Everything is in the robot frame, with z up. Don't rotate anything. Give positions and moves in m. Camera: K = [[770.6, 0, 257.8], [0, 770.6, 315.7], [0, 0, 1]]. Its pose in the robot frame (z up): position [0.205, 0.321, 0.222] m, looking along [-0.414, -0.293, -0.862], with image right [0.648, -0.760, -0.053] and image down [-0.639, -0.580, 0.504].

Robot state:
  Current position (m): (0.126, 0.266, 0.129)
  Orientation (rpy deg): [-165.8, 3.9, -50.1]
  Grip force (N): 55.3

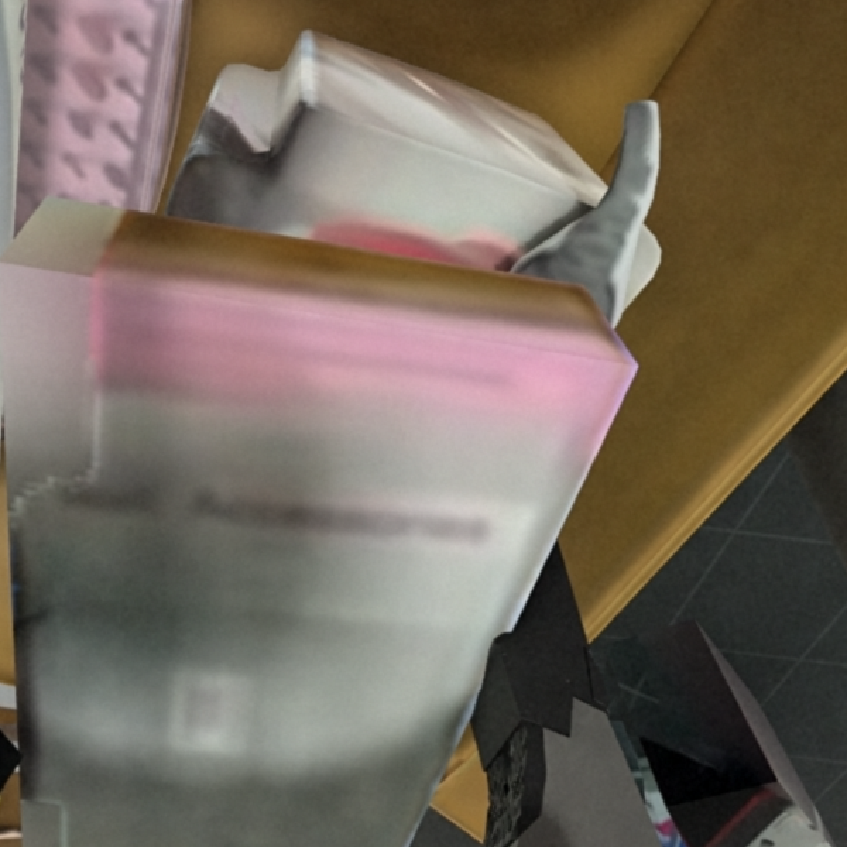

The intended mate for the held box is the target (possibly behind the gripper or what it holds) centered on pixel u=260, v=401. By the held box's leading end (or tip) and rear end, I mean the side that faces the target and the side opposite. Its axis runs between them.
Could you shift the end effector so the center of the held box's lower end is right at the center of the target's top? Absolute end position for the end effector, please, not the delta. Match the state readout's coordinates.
(0.129, 0.269, 0.077)
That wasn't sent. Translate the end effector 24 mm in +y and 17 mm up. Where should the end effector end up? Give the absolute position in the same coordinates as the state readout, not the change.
(0.126, 0.290, 0.146)
